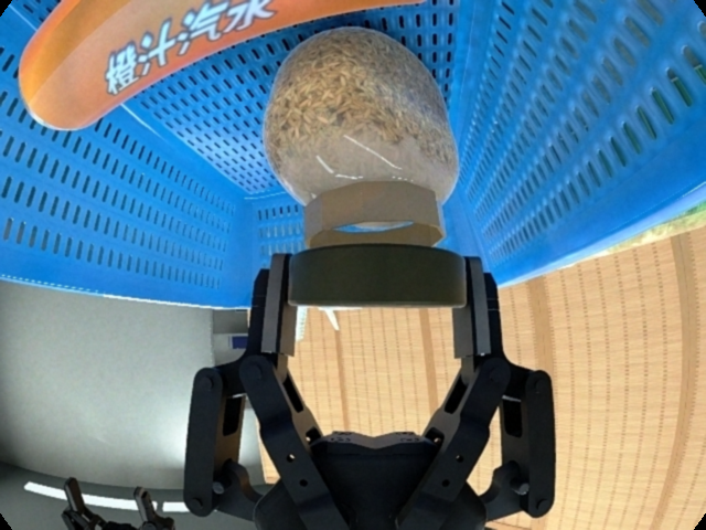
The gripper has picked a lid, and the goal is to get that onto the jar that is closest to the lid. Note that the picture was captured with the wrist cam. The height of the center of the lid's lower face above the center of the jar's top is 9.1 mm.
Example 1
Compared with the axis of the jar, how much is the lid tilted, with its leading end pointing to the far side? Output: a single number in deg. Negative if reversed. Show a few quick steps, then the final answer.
If it were straight, the lid would be seen about 79° from end-on
It's seen about 81° from end-on
Its back end leans 81 - 79 = 2° to the far side, so its leading end points to the near side
Final answer: -2
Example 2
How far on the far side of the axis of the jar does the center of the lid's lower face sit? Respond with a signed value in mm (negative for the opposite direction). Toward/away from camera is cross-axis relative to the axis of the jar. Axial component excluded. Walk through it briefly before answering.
Leading end at [377, 261], jar at [375, 243]
Gap along the axis ≈ 9.1 mm
Pushed straight on, it lands at [375, 238]
Its miss has a component of 5.6 px to the near side
Scale that way ≈ 0.66 px/mm
Offset = 5.6 / 0.66 = 8.5 mm
Final answer: -8.5
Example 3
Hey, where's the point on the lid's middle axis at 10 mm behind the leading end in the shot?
[377, 287]
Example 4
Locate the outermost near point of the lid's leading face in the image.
[375, 241]
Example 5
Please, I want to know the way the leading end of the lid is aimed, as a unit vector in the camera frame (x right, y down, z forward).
[0.02, -0.99, 0.15]
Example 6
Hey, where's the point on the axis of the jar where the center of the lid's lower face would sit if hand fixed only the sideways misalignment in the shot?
[377, 265]
